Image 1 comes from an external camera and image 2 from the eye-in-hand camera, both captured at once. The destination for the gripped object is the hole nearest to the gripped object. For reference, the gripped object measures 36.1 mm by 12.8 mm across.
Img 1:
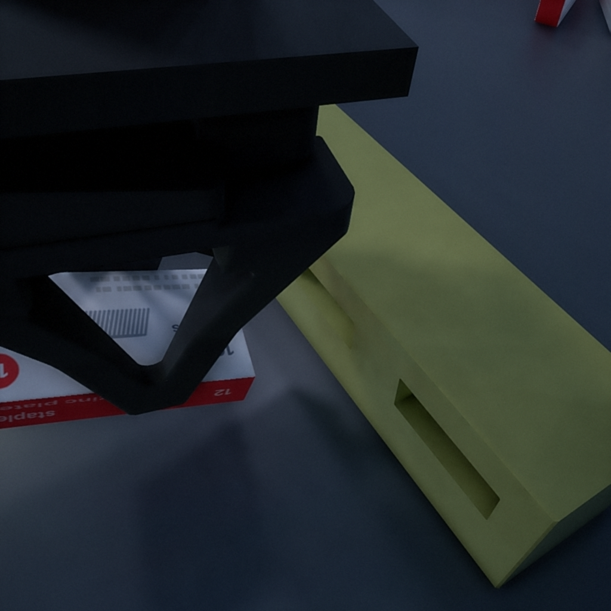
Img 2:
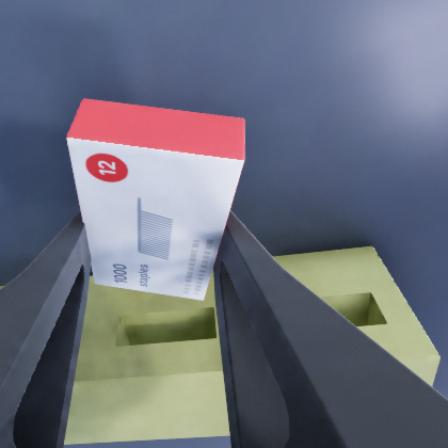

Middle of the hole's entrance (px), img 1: (317, 293)
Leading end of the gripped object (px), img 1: (234, 332)
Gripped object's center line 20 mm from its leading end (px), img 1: (162, 337)
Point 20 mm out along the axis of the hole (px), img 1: (257, 322)
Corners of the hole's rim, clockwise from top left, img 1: (284, 239), (354, 322), (351, 351), (286, 269)
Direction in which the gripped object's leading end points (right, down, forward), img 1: [0.91, -0.05, 0.42]
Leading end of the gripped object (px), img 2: (151, 274)
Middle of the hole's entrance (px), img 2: (165, 326)
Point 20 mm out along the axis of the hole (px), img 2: (155, 288)
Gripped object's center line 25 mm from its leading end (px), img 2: (153, 235)
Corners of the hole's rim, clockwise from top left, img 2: (119, 315), (213, 306), (216, 338), (115, 346)
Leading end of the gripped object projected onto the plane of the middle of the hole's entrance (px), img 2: (165, 326)
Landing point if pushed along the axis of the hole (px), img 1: (317, 293)

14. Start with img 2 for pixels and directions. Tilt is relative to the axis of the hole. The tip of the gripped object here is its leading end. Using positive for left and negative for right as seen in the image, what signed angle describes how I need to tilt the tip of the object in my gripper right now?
-7.9°

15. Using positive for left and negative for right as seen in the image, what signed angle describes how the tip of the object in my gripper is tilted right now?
7.9°

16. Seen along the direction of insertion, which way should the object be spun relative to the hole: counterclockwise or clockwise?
It should be spun counterclockwise.

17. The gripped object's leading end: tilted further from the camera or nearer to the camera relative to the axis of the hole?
Further

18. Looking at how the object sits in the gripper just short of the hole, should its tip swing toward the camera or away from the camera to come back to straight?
Its tip should swing 20.4° toward the camera.

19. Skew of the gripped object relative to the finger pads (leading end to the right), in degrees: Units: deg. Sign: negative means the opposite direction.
0.1

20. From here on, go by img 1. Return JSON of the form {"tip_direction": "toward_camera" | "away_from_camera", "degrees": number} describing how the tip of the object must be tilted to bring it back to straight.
{"tip_direction": "toward_camera", "degrees": 7.6}

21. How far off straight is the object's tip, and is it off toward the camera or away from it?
7.6°, away from the camera

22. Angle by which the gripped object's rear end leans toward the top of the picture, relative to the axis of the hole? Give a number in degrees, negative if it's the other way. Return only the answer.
20.6
